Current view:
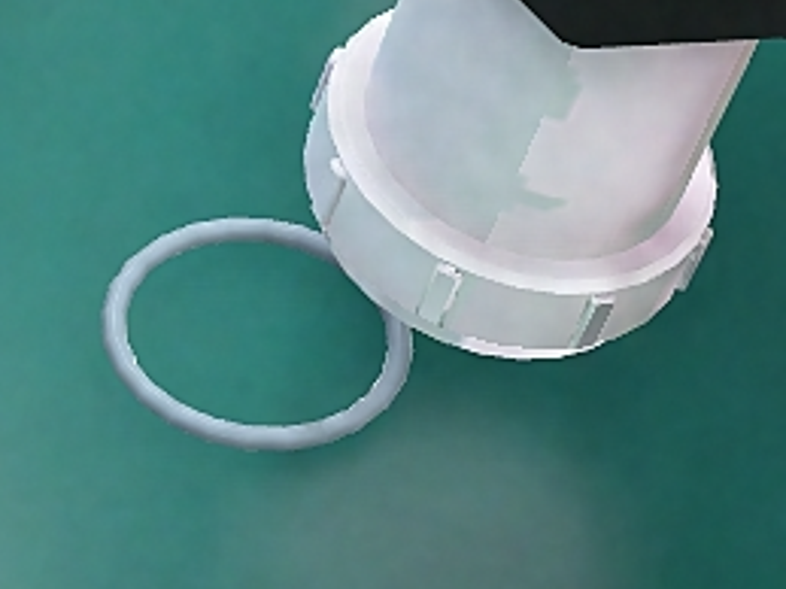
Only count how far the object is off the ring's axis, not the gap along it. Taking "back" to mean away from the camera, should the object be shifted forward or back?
back
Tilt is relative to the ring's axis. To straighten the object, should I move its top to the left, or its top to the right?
Top to the left
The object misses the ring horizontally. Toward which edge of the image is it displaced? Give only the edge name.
right
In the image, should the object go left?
Yes
